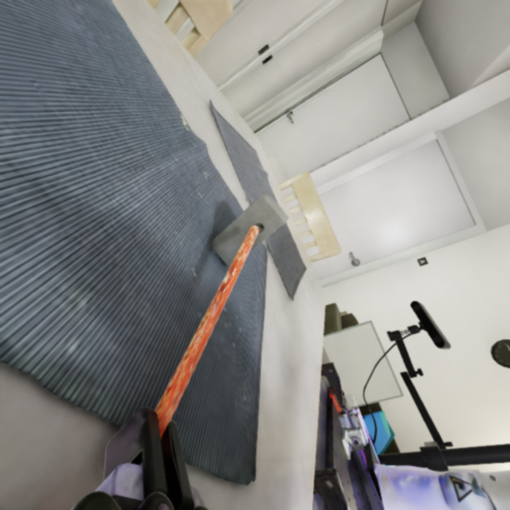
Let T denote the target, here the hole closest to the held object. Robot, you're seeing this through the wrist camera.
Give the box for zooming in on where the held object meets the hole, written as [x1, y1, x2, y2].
[200, 190, 300, 290]
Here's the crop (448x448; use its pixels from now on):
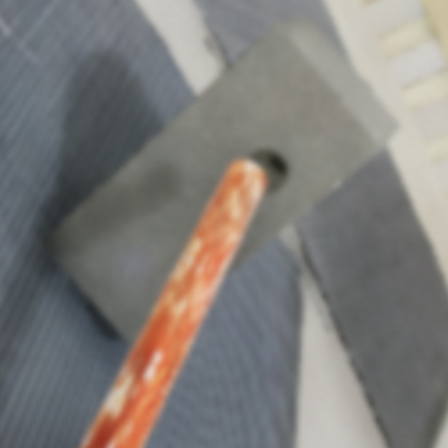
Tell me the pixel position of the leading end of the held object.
(247,176)
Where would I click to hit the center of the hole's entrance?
(265,171)
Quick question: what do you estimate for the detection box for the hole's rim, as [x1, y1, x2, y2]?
[243, 149, 287, 194]
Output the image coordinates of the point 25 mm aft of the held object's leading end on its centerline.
(210,251)
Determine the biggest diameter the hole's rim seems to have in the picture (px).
46
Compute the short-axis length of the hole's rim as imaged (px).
44
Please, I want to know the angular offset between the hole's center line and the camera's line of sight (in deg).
16
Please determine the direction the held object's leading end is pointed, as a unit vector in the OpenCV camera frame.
[0.28, -0.65, 0.70]
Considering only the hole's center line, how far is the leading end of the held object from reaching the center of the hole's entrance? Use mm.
Unclear at this size: about 4 to 29 mm. A closer look would help.
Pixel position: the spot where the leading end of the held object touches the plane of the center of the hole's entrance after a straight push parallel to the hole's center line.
(270,159)
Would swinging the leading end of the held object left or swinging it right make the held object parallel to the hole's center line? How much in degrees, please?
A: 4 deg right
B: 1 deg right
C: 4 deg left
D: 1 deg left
C
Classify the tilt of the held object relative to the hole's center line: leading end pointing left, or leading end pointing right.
right
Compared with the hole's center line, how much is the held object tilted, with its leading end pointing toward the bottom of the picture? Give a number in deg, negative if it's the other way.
-25
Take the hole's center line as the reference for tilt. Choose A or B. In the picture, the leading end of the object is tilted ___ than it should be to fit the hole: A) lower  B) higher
B
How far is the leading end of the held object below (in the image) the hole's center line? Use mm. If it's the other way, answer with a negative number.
-3
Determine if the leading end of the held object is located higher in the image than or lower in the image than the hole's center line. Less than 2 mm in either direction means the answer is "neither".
higher
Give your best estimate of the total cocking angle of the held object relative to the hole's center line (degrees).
25
